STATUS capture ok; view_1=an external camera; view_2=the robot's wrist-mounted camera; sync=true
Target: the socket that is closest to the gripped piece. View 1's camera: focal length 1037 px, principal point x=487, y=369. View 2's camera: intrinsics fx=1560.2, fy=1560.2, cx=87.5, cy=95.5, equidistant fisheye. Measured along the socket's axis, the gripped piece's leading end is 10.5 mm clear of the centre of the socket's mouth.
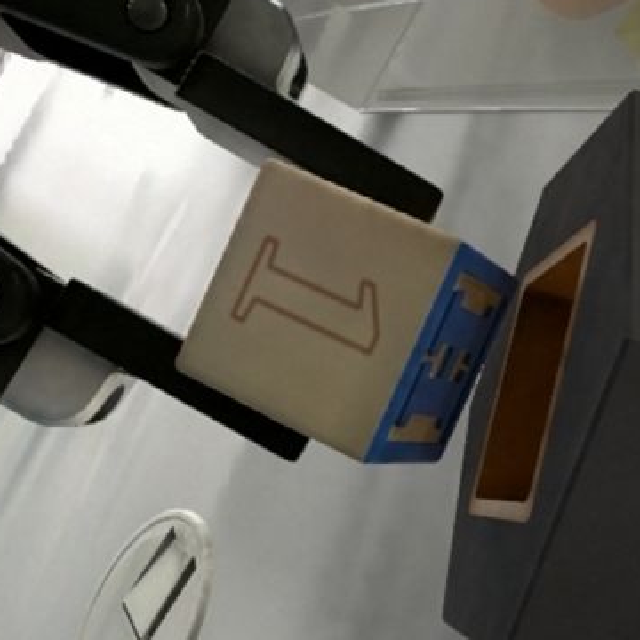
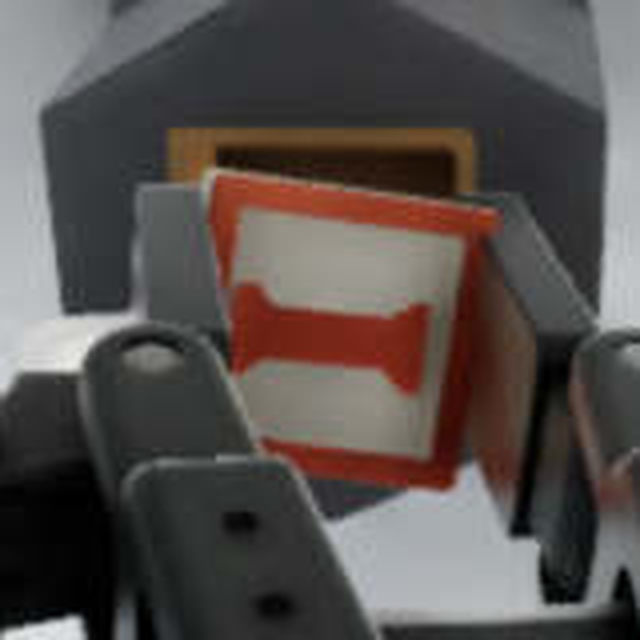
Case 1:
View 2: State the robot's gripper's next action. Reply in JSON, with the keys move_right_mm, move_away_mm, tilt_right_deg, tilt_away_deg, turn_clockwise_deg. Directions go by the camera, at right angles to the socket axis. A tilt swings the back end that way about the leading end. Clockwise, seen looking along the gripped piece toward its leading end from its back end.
{"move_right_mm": 0.5, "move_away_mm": -0.2, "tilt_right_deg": -7, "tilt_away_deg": 27, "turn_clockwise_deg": -10}

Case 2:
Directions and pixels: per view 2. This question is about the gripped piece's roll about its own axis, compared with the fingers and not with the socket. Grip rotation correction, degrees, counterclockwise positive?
+7.1°
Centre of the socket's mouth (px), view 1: x=525, y=380
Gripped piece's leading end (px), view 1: x=451, y=364
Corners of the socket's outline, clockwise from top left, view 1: x=524, y=287, x=588, y=236, x=527, y=502, x=473, y=500
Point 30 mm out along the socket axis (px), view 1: x=312, y=323
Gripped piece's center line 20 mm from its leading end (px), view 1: x=329, y=308
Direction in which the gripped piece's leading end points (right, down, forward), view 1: [0.87, 0.40, -0.28]
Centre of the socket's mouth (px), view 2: x=322, y=267
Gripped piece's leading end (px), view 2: x=308, y=307
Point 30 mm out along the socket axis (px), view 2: x=290, y=391
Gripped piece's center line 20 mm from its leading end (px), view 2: x=326, y=321
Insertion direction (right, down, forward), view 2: [0.25, -0.36, 0.90]
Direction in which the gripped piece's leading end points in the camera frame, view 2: [0.04, 0.06, 1.00]
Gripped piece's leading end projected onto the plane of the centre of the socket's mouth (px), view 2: x=318, y=267
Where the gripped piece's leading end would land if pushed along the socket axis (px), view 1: x=525, y=384
